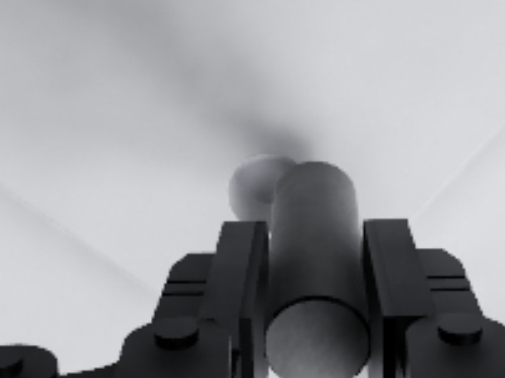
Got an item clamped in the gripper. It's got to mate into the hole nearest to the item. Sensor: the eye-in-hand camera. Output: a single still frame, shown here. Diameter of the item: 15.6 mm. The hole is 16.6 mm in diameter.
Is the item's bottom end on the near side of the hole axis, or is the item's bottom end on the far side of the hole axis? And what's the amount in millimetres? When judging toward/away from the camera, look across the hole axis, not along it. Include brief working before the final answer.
Leading end at [314, 198], hole at [270, 194]
Gap along the axis ≈ 10.3 mm
Pushed straight in, it lands at [314, 176]
Its miss has a component of 20.2 px to the near side
Scale that way ≈ 4.66 px/mm
Offset = 20.2 / 4.66 = 4.3 mm
So: 4.3 mm to the near side
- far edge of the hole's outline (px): [268, 233]
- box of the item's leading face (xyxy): [273, 159, 356, 236]
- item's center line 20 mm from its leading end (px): [315, 248]
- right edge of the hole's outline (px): [313, 196]
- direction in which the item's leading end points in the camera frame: [0.01, -0.35, 0.94]
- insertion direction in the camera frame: [0.02, -0.35, 0.94]
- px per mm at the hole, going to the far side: 4.6
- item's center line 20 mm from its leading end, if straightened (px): [314, 248]
